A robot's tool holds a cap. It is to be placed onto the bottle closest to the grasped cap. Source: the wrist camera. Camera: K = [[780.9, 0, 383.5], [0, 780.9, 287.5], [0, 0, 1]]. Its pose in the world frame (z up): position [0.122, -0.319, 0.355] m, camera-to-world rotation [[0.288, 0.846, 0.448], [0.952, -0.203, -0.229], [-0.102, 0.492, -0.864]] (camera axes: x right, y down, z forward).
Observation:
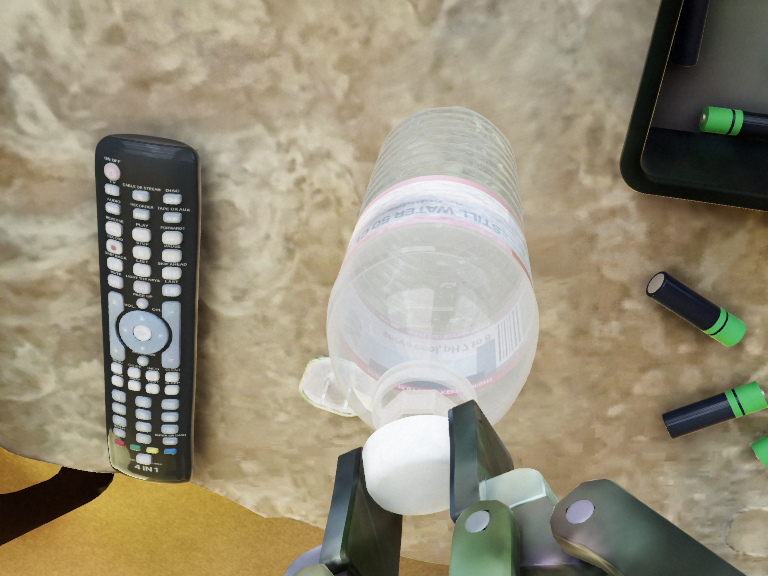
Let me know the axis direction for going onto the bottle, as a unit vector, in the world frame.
[0.00, 0.00, -1.00]
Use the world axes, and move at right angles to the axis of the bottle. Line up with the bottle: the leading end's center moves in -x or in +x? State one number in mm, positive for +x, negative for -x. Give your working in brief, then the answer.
Move right ≈ 0.5 mm, along [0.34, 0.94, 0.00]
Move away from the camera ≈ 2.1 mm, along [0.94, -0.34, 0.00]
x: 0.5 × 0.34 + 2.1 × 0.94 = 2.1 mm
Answer: 2.1
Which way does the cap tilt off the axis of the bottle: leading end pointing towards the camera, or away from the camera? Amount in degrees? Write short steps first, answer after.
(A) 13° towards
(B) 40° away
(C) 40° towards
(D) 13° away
Leading end at (417, 448)
10 mm back along its center line: (423, 484)
If it were straight, that would be at (414, 478)
The difference has a component of 7.3 px away from the camera
At about 3.23 px/mm, that's 7.3 / 3.23 = 2.3 mm
Its rear end leans asin(2.3 / 10) = 13° that way, so its leading end points towards the camera
Answer: A
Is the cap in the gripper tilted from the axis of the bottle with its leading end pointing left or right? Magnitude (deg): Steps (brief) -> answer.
Leading end at (417, 448)
10 mm back along its center line: (423, 484)
If it were straight, that would be at (414, 478)
The difference has a component of 9.5 px right
At about 4.34 px/mm, that's 9.5 / 4.34 = 2.2 mm
Its rear end leans asin(2.2 / 10) = 13° that way, so its leading end points left
Answer: left, 13°
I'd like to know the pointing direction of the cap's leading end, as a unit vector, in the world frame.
[-0.29, -0.13, -0.95]
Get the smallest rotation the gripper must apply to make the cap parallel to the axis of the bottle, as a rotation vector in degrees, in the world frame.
[8, -17, 0]
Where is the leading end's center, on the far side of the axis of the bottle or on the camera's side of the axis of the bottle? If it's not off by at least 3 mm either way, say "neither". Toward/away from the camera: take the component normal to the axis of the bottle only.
neither
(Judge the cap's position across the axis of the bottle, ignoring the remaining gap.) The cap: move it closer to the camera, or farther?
Farther
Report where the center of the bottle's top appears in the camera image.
(420, 441)
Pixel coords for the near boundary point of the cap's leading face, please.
(423, 414)
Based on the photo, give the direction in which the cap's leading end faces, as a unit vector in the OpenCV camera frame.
[-0.11, -0.68, 0.72]
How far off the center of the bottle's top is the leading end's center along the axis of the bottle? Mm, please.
5.4 mm
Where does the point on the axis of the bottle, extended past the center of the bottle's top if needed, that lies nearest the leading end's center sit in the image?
(419, 455)
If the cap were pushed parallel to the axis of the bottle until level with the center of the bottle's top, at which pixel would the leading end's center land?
(418, 434)
